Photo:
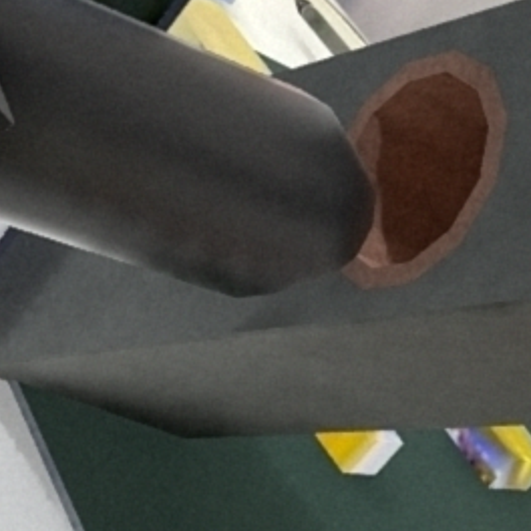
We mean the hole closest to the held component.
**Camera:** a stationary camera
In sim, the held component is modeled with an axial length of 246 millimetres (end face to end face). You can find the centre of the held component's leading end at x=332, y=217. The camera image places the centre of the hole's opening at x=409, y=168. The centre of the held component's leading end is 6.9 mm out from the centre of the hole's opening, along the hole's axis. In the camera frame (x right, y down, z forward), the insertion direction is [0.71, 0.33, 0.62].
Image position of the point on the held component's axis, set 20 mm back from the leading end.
x=196, y=167
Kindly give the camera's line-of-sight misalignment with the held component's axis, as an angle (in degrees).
49.8
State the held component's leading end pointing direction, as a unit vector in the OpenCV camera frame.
[0.70, 0.24, 0.67]
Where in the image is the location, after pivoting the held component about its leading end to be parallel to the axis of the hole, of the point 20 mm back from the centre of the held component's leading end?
x=195, y=149
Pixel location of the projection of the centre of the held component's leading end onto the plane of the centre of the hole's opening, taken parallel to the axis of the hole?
x=375, y=238
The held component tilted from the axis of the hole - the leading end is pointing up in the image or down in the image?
Up
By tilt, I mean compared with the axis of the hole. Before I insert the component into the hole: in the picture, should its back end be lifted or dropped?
Lifted
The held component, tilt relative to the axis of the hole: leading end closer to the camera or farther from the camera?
Farther
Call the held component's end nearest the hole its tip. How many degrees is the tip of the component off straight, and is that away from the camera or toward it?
4.6°, away from the camera
